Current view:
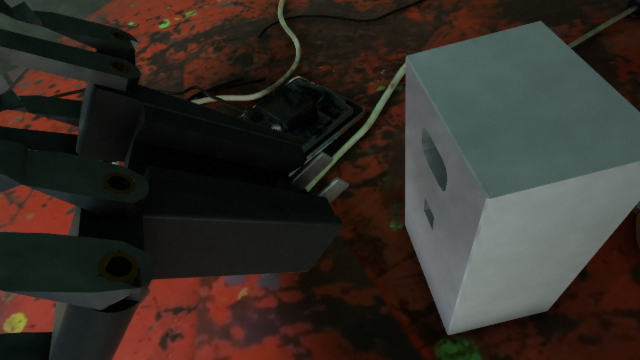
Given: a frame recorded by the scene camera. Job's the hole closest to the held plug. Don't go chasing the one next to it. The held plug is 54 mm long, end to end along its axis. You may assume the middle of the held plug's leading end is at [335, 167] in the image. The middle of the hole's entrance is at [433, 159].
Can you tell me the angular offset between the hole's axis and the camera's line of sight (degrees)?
74 degrees
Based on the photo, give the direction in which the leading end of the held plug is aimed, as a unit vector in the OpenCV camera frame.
[0.70, -0.66, -0.29]
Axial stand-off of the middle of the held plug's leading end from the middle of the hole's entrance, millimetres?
32.9 mm
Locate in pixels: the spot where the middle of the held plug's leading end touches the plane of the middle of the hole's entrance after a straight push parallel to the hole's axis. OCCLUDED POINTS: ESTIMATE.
[431, 143]
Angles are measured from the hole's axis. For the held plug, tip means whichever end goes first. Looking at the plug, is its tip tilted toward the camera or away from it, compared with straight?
toward
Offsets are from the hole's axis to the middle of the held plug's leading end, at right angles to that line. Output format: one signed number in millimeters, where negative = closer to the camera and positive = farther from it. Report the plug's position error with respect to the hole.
-2.5
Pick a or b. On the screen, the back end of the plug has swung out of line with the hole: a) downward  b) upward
a
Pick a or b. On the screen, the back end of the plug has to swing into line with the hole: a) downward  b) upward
b
